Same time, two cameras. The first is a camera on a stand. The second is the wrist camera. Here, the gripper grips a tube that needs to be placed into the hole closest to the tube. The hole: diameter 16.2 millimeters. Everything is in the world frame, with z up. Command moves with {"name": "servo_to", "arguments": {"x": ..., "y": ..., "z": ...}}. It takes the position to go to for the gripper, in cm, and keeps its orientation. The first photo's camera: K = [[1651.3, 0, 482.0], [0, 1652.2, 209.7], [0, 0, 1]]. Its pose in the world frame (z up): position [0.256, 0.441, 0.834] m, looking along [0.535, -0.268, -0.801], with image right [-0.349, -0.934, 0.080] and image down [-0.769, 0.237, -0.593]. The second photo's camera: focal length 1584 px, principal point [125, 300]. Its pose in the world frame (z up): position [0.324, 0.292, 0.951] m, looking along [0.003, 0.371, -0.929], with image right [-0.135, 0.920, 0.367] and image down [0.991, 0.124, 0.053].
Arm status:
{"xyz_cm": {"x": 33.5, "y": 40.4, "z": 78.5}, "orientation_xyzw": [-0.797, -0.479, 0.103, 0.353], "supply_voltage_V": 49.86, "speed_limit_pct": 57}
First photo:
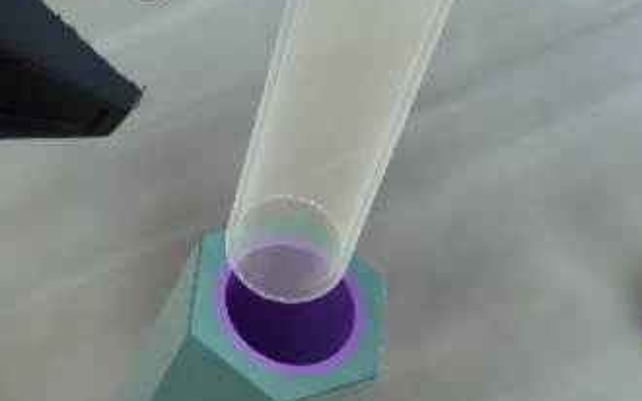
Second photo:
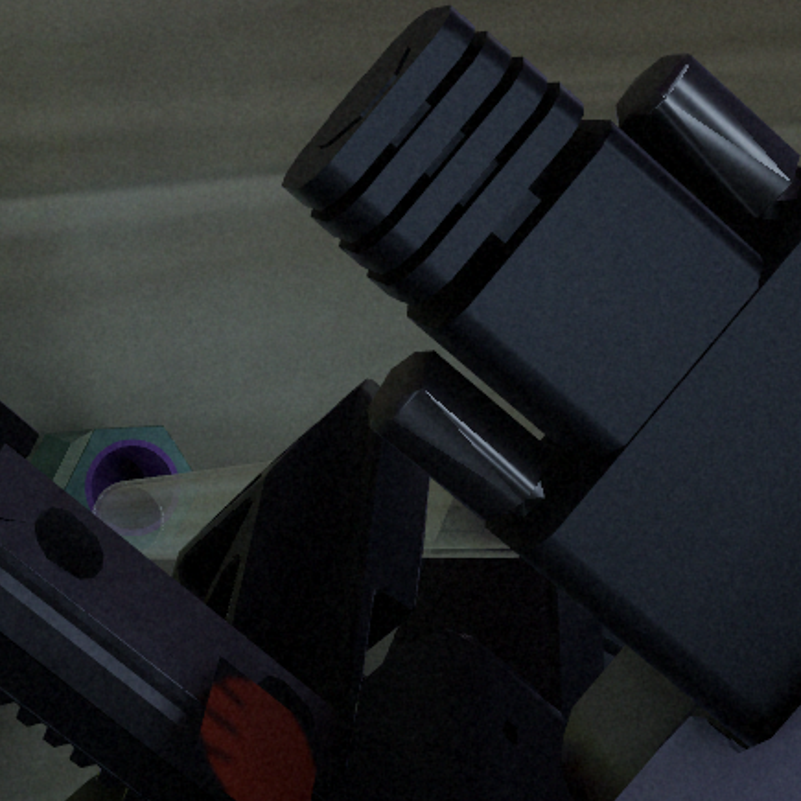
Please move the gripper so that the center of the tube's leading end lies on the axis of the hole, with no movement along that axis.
{"name": "servo_to", "arguments": {"x": 32.9, "y": 40.5, "z": 78.4}}
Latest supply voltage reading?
49.86 V
